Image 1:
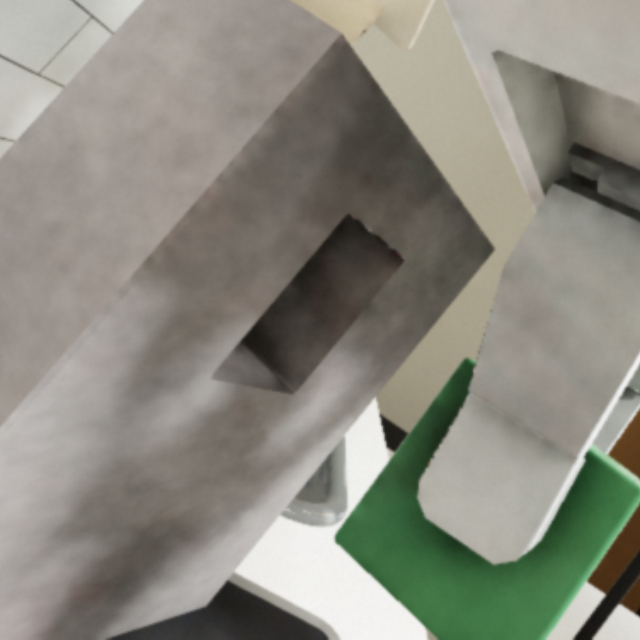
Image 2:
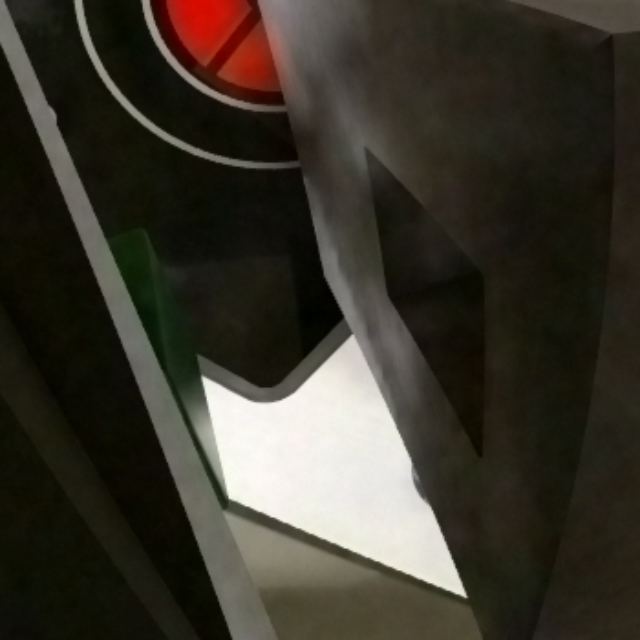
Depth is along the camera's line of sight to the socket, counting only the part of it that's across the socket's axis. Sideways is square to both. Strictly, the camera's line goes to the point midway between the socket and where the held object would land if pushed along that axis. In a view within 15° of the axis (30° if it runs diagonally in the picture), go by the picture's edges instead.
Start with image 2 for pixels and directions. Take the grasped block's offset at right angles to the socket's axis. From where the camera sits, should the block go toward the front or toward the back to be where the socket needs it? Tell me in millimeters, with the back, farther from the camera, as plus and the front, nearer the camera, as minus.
-8 mm
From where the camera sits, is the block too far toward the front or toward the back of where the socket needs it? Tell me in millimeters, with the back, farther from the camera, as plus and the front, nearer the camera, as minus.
+8 mm
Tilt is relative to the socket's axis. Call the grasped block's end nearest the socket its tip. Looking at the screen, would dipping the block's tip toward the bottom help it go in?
Yes
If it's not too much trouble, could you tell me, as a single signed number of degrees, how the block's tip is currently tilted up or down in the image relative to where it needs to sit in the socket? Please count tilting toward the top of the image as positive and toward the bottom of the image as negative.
+3°
